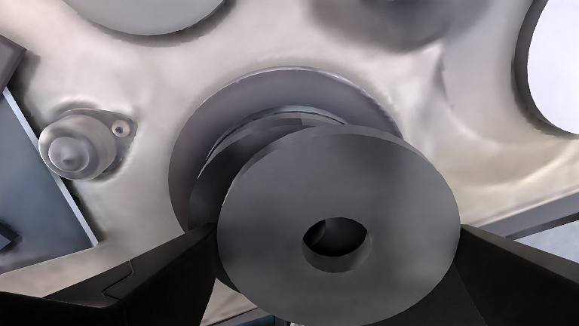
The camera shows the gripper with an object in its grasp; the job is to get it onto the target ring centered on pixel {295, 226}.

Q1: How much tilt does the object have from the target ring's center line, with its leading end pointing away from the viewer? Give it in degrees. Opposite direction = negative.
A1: -1
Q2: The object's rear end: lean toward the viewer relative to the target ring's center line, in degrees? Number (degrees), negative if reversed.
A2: -1
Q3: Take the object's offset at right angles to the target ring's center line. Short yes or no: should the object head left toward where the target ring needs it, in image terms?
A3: Yes
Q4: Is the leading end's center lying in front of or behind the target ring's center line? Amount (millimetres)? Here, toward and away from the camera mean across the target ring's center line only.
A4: 0.4 mm in front
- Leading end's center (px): (334, 231)
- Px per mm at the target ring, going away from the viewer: 2.4
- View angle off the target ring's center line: 35°
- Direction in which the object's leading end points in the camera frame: [0.02, -0.43, 0.90]
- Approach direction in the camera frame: [-0.04, -0.41, 0.91]
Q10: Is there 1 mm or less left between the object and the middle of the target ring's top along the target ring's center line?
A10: No
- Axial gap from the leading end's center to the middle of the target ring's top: 6.9 mm
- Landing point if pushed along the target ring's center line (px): (330, 219)
